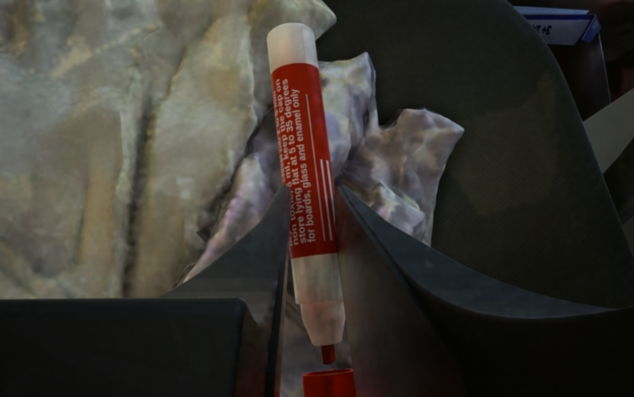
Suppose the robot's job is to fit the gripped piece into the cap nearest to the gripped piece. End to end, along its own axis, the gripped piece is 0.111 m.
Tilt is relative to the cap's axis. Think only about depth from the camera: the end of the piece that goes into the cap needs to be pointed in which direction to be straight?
Toward the camera
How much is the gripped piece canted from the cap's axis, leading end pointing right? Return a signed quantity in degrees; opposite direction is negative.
1.3
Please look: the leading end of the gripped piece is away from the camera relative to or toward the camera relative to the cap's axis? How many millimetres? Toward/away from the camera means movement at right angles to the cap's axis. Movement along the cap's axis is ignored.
Unclear from this view: somewhere between 13 mm toward and 2 mm away. A closer look or another angle would help.
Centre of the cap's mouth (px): (329, 372)
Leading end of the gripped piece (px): (329, 362)
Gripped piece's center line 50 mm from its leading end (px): (310, 204)
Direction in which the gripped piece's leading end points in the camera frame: [0.12, 0.98, -0.17]
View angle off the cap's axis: 85.4 deg
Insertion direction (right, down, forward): [0.10, 0.95, -0.30]
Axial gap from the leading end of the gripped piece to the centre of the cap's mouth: 3 mm
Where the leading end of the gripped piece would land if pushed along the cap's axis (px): (330, 372)
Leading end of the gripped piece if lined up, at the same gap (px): (328, 362)
